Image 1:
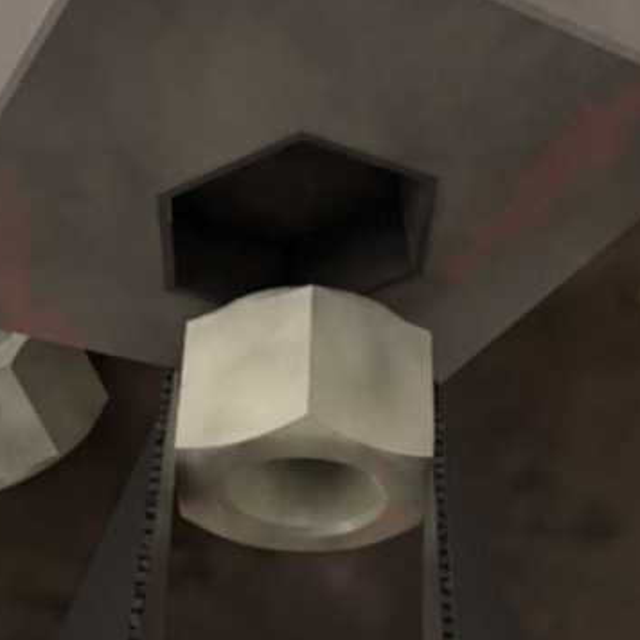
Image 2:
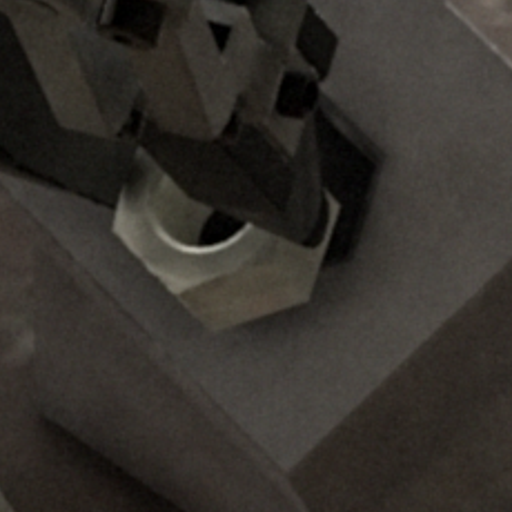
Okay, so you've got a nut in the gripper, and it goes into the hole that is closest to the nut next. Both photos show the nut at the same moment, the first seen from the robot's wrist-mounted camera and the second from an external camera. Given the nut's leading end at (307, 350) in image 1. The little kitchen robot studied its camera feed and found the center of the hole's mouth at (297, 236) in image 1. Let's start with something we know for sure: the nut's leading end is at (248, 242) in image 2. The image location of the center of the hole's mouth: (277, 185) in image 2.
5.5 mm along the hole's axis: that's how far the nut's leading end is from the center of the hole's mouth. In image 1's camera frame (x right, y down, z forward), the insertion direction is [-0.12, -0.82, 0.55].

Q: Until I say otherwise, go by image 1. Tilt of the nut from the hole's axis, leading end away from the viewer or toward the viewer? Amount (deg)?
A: 2° away
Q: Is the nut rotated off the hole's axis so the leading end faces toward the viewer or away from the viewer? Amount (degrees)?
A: 2° away
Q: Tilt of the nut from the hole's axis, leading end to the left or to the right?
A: right
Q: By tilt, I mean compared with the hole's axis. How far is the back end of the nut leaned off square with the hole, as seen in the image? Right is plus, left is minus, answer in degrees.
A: -8°
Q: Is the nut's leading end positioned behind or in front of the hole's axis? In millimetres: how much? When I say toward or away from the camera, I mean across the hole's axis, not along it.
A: 9 mm behind
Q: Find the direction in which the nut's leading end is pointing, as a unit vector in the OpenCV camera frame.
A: [0.01, -0.82, 0.58]
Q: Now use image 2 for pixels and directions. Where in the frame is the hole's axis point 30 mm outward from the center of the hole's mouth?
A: (220, 92)
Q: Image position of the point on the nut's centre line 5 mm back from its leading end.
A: (233, 225)
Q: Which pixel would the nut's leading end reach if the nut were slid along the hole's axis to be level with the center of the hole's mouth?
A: (258, 258)
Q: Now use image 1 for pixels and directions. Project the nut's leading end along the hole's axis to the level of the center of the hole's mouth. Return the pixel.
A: (301, 297)
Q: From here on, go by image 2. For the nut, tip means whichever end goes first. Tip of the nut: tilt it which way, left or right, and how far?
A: 7° to the left
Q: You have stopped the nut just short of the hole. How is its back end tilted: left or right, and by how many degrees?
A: Left, 7°
